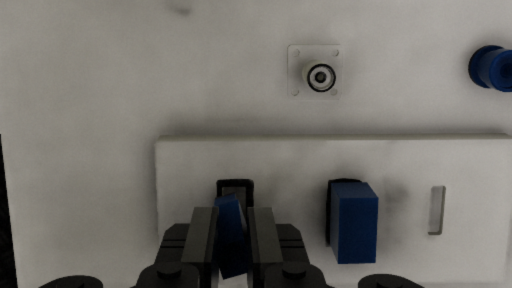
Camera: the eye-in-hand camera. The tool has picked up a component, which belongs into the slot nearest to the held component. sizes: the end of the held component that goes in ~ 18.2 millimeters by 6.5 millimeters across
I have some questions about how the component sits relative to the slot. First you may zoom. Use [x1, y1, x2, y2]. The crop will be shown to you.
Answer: [170, 170, 280, 280]
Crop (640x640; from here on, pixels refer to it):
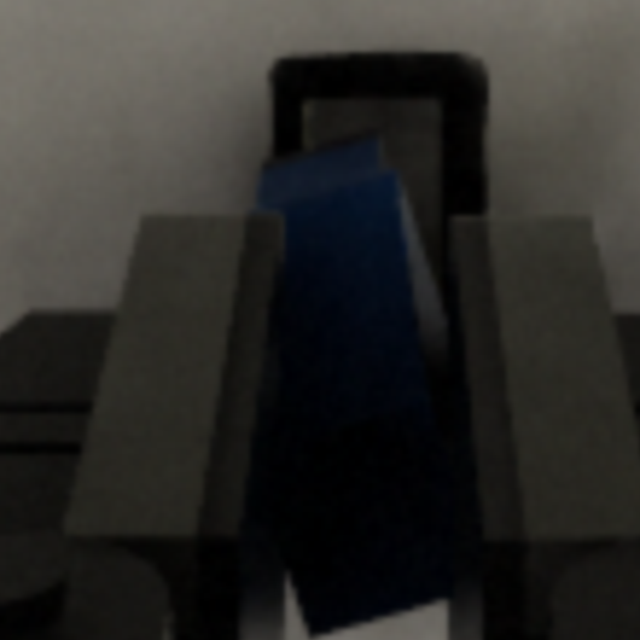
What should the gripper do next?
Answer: Turn the component 17 degrees clockwise, as seen from its back end. Then slide it straight in.
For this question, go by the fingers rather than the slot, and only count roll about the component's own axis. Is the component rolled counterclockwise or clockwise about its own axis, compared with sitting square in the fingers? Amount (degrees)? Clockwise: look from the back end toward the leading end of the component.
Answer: Counterclockwise, 17 degrees
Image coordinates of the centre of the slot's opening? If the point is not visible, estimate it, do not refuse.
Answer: (374, 263)
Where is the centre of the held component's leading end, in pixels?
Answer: (370, 297)
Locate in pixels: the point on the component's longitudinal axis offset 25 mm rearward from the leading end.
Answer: (369, 514)
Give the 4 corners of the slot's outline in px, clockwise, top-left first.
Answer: (302, 97), (441, 96), (443, 425), (308, 426)
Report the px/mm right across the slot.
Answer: 18.0
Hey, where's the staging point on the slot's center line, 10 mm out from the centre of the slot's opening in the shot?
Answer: (372, 333)
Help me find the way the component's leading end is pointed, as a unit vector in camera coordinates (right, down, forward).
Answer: [-0.04, -0.27, 0.96]
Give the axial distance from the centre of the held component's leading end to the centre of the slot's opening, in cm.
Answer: 0.62 cm
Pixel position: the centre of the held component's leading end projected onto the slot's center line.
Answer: (373, 305)
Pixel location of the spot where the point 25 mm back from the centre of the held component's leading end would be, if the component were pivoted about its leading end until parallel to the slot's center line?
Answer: (365, 500)
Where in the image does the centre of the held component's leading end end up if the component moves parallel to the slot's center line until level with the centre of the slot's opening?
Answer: (371, 255)
